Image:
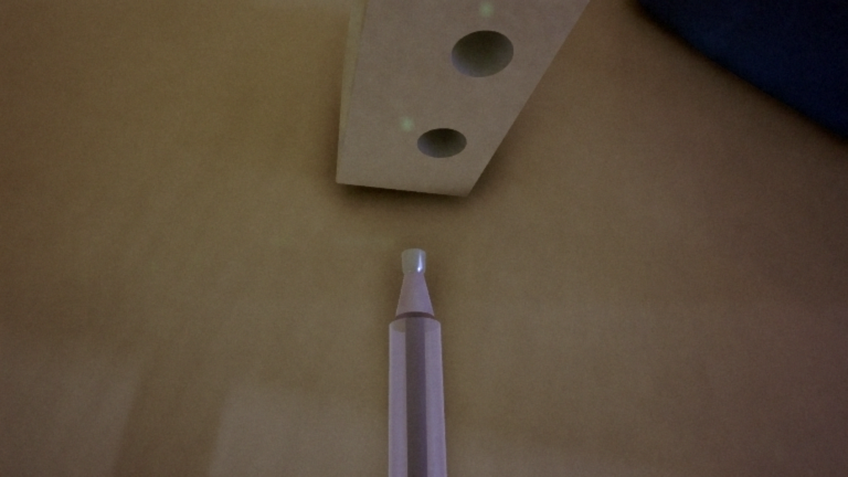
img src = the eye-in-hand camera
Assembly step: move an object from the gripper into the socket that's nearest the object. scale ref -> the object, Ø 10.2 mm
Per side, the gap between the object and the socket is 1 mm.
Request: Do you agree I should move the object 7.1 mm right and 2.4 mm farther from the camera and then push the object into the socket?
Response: Not yet. Swing the object's rear end 3 degrees farther from the camera, pivoting on its leading end. Then make that move, and push it straight in.
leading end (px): (413, 254)
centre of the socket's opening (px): (441, 143)
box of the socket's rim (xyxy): [416, 128, 466, 157]
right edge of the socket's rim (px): (466, 143)
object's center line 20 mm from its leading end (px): (415, 344)
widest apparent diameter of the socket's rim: 50 px
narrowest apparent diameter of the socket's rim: 29 px
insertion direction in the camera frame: [-0.02, -0.90, 0.43]
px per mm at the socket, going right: 4.1
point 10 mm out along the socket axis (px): (443, 178)
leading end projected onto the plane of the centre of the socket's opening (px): (412, 138)
